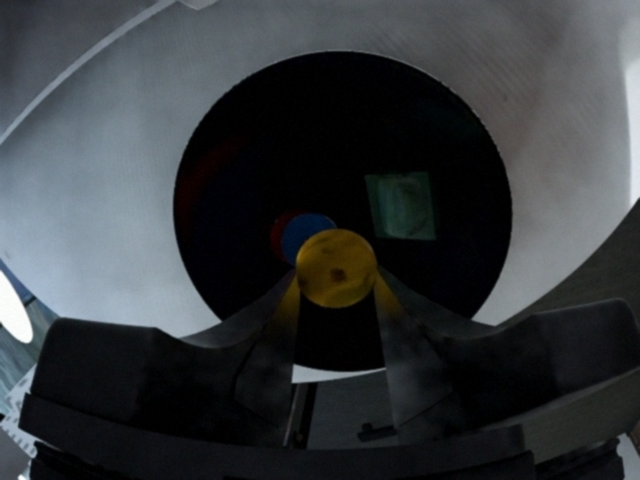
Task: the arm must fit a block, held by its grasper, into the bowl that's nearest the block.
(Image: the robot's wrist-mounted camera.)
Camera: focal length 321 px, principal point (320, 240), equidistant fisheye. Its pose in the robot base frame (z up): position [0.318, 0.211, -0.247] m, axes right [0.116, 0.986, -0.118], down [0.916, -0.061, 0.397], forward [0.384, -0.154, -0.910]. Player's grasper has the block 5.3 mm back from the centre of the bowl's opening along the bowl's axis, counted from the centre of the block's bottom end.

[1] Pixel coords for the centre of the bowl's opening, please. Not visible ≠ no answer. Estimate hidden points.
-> (337, 242)
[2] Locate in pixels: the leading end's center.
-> (335, 263)
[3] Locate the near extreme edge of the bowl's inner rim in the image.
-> (365, 56)
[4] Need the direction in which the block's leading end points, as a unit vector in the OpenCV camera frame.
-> [-0.01, -0.44, 0.90]
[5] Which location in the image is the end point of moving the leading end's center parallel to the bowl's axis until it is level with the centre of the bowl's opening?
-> (336, 258)
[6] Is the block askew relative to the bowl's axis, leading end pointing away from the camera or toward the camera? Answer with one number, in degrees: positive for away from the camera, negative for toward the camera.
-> -2
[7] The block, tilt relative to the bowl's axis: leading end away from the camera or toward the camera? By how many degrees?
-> Toward, 2°
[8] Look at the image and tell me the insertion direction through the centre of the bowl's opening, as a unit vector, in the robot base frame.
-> [0.00, 0.00, -1.00]
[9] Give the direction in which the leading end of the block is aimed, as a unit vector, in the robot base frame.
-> [-0.06, -0.12, -0.99]
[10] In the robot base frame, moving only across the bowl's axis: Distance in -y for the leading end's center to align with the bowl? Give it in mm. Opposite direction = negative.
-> -1.2
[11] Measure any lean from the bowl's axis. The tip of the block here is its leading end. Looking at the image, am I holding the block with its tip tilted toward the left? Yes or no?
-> Yes
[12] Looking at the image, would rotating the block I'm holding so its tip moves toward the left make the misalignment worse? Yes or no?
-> Yes
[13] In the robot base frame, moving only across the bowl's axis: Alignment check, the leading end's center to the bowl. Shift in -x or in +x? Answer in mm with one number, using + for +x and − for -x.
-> -8.2
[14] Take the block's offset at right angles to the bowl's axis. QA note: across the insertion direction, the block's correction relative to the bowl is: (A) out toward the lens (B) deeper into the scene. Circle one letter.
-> A
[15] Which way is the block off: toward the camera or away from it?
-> Away from the camera, 8.3 mm.
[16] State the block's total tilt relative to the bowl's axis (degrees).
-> 8°
